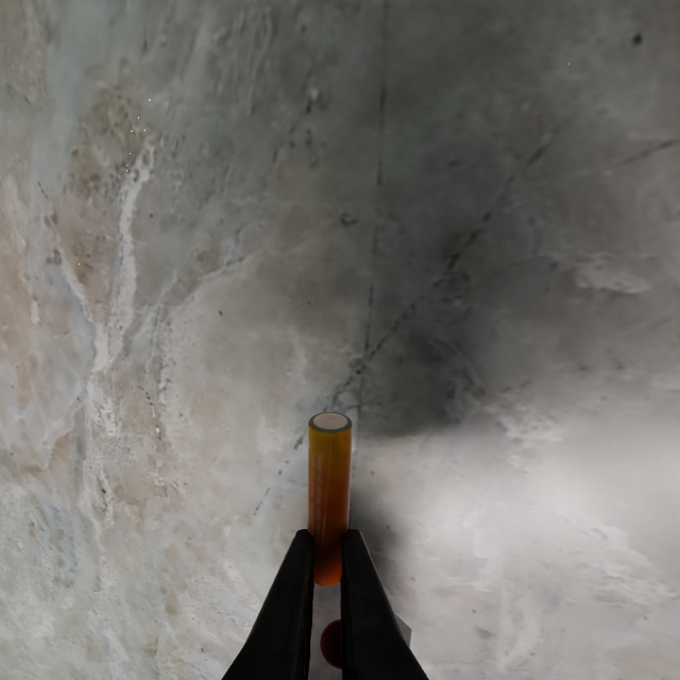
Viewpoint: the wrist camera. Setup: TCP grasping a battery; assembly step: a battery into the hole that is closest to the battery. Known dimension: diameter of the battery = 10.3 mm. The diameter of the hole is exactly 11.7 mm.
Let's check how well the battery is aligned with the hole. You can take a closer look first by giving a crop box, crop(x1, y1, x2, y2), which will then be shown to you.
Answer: crop(200, 380, 500, 680)
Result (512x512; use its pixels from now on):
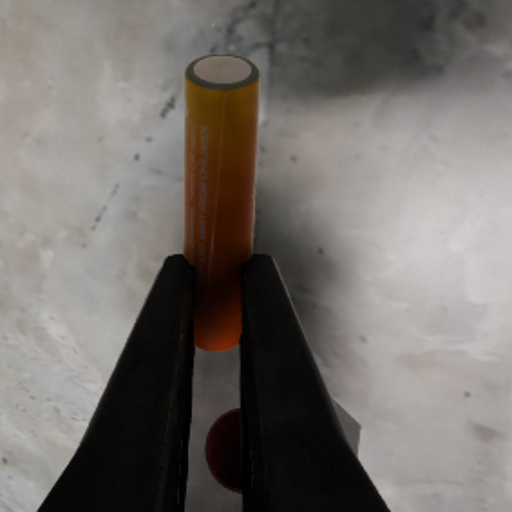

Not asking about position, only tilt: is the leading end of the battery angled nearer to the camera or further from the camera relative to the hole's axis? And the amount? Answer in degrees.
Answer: nearer, 1 degree

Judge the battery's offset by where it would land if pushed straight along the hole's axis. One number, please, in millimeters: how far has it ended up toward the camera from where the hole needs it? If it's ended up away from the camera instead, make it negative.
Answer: -3.2 mm
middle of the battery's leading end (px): [215, 329]
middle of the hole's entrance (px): [245, 448]
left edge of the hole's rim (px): [208, 446]
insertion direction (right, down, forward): [-0.04, 0.96, 0.27]
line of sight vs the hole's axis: 35 degrees
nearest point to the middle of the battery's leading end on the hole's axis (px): [250, 350]
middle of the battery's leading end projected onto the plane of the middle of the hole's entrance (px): [212, 425]
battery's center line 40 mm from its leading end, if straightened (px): [223, 97]
